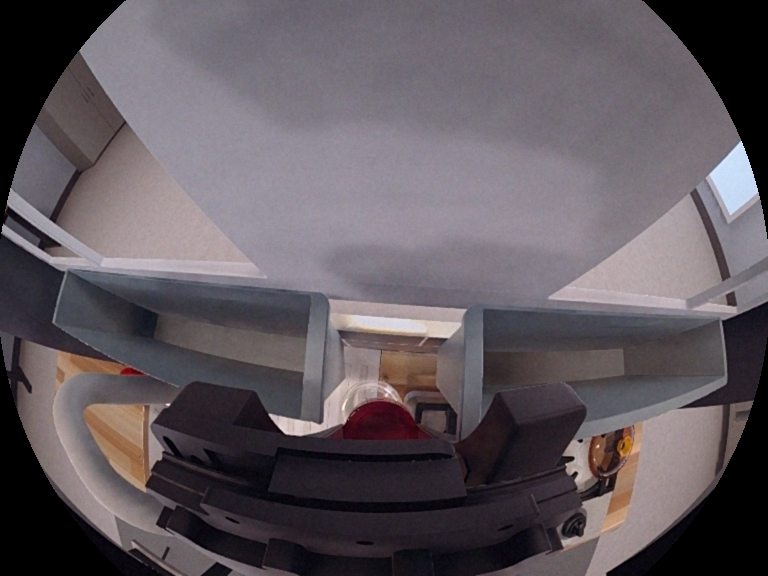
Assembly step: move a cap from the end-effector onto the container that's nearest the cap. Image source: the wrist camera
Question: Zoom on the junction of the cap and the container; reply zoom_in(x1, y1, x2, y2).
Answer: zoom_in(320, 370, 450, 500)
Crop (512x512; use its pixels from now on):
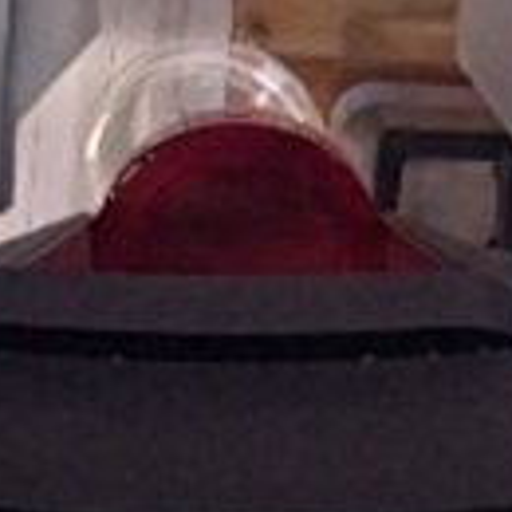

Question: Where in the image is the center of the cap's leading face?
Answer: x=238, y=239

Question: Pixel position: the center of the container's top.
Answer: x=195, y=171

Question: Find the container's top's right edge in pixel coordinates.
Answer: x=309, y=171

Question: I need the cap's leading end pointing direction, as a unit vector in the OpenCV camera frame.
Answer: [0.00, 0.29, 0.96]

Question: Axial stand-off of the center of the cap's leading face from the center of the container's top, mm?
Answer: Can't tell exactly when looking along the axis: about 0 to 17 mm. A look from the side would help.

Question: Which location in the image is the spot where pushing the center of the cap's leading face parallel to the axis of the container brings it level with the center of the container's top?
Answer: x=239, y=234

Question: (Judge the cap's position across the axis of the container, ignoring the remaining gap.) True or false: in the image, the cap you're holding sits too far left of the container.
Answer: False

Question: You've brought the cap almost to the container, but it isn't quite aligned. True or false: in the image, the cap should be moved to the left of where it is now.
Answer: True

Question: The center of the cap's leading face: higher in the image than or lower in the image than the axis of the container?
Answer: lower

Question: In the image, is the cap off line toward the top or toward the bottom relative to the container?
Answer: Toward the bottom
